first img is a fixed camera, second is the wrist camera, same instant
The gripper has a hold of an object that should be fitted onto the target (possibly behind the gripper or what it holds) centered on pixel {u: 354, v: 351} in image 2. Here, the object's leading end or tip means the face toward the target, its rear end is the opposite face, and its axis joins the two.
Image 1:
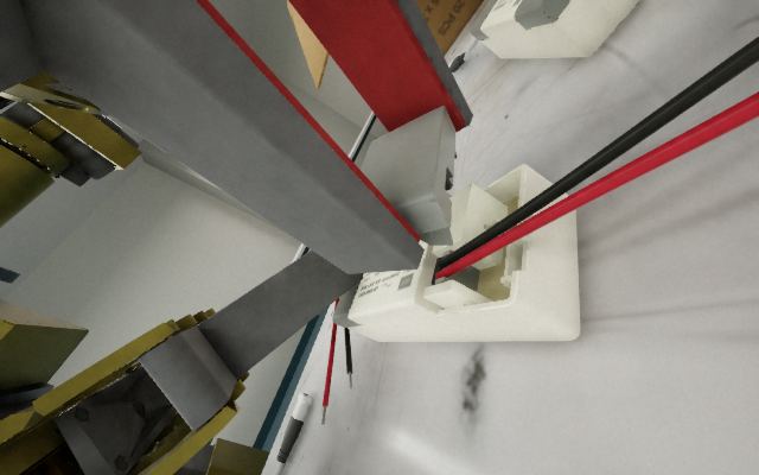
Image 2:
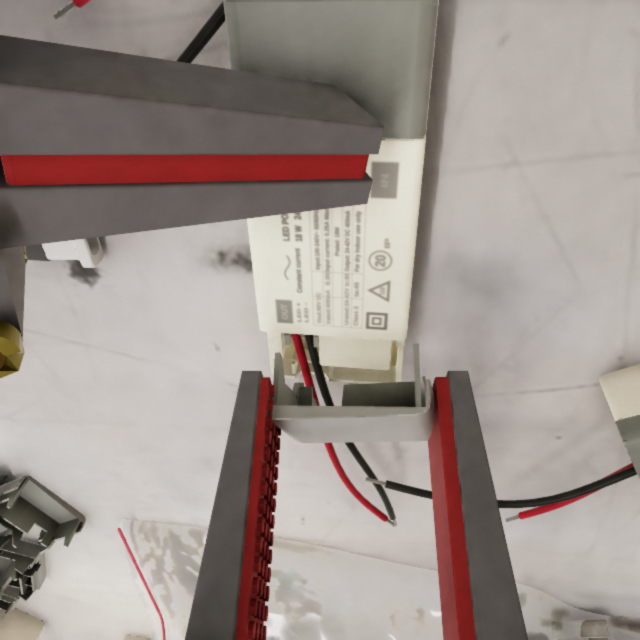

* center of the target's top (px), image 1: (451, 217)
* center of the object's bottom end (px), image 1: (420, 206)
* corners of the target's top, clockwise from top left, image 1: (444, 200), (472, 181), (460, 239), (431, 253)
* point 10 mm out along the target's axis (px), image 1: (423, 200)
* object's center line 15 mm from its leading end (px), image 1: (394, 167)
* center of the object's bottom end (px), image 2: (353, 364)
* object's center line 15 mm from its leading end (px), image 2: (352, 420)
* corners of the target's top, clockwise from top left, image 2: (317, 331), (392, 336), (390, 371), (318, 366)
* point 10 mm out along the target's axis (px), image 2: (351, 376)
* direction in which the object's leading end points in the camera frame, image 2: [0.04, -0.90, 0.43]
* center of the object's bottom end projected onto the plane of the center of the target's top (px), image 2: (356, 342)
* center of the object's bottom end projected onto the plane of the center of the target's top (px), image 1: (444, 221)
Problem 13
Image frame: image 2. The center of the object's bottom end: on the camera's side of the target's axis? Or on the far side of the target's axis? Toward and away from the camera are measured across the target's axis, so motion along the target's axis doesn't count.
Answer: camera's side
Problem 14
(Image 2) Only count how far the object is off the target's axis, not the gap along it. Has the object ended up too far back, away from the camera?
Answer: No
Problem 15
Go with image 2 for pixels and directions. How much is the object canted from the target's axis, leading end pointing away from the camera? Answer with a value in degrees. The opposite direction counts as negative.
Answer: -27
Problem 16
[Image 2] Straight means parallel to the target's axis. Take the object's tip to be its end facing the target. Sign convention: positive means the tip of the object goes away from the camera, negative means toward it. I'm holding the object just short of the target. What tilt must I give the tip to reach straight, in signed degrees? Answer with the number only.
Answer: 27
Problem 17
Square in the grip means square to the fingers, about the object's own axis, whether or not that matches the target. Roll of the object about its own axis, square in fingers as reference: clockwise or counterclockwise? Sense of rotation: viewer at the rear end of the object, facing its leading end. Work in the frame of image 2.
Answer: counterclockwise
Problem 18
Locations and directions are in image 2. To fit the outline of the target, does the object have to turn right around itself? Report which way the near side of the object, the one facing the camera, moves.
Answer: yes
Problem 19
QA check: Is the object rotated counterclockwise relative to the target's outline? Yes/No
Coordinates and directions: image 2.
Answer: Yes
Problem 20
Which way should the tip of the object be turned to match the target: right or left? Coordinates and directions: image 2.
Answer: Right
